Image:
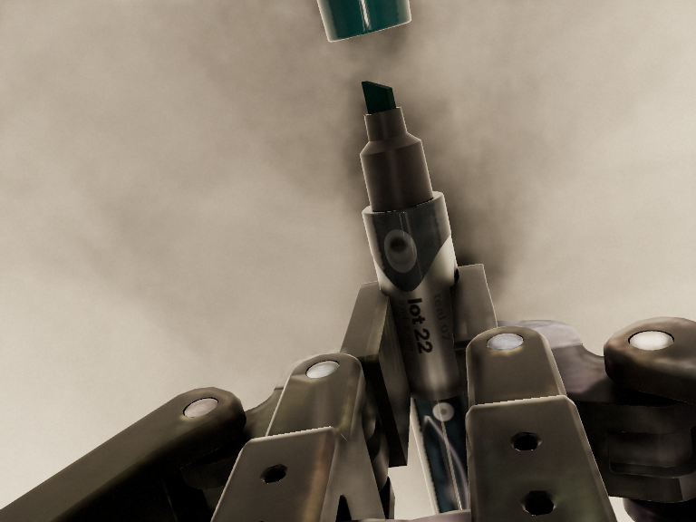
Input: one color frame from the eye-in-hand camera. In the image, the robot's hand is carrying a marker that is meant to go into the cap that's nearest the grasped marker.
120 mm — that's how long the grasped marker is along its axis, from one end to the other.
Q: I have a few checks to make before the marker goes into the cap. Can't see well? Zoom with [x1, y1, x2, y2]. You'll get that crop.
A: [220, 0, 490, 270]
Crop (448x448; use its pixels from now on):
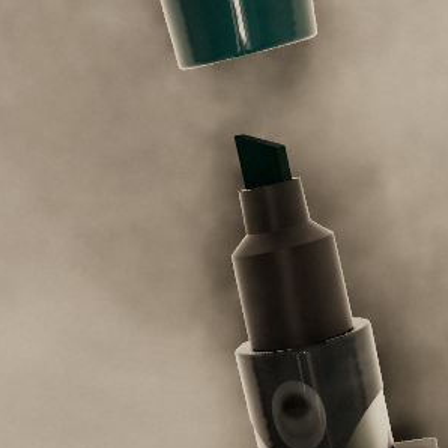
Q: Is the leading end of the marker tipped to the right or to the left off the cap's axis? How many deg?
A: 0°
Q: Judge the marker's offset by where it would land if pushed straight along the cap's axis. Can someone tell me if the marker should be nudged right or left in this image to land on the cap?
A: It should be nudged right.
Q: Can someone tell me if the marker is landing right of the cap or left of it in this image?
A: It's landing left of it.
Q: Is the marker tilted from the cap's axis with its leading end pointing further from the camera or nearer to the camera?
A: Further
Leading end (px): [250, 132]
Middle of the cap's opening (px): [248, 53]
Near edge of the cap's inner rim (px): [249, 54]
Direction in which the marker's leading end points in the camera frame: [-0.23, -0.94, -0.24]
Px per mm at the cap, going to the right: 8.7
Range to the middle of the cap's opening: 13.2 cm
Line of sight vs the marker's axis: 89°
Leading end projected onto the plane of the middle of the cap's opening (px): [234, 57]
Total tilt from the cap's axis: 6°
